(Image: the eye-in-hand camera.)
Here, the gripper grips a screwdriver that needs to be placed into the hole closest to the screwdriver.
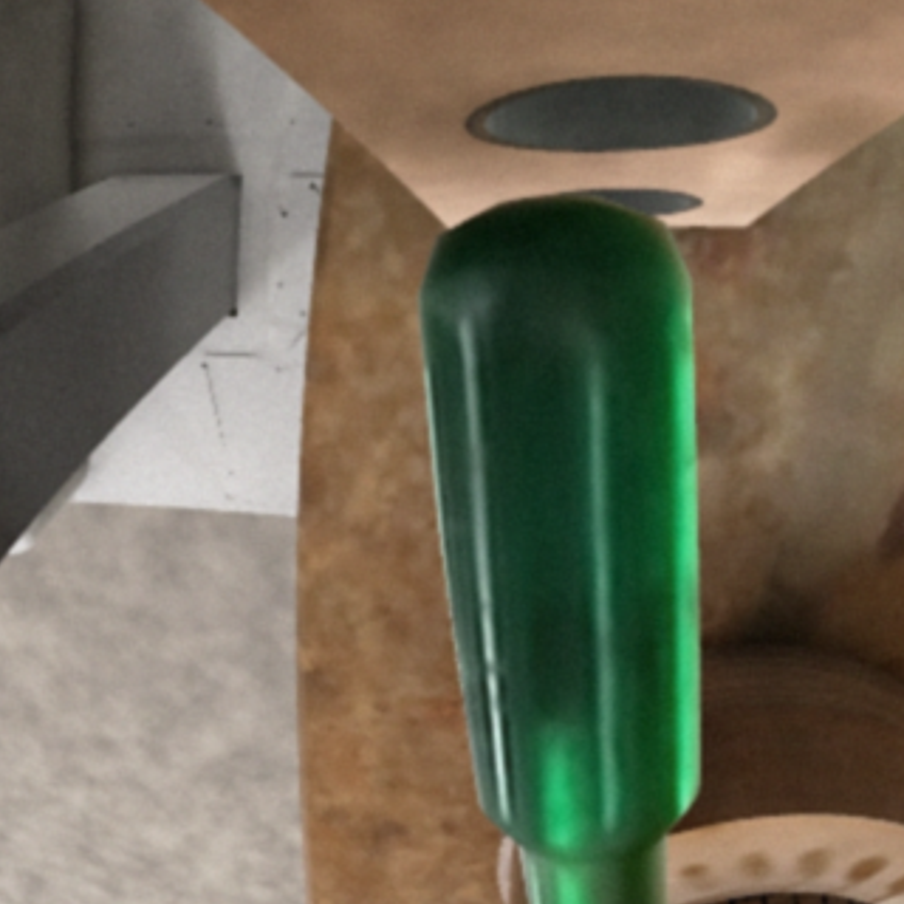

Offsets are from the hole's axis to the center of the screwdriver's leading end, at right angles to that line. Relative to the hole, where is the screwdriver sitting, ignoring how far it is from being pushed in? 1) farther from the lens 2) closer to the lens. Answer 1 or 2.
2

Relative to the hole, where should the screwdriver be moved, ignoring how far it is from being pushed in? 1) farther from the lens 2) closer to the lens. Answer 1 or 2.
1

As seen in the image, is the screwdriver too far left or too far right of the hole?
Too far left

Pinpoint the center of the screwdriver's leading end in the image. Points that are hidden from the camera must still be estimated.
(548,199)

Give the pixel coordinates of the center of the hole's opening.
(621,119)

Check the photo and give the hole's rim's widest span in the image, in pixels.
273 px

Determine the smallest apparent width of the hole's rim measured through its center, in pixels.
66 px

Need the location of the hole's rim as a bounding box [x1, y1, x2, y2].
[484, 81, 757, 148]

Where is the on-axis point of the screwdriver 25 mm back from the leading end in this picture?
(564,471)

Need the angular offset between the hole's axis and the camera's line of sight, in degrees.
74.6 deg

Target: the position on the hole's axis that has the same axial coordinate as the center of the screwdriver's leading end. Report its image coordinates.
(625,205)

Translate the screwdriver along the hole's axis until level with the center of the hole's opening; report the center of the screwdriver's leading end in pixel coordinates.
(544,107)

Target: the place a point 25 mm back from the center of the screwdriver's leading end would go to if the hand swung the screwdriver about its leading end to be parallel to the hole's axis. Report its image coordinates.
(564,471)
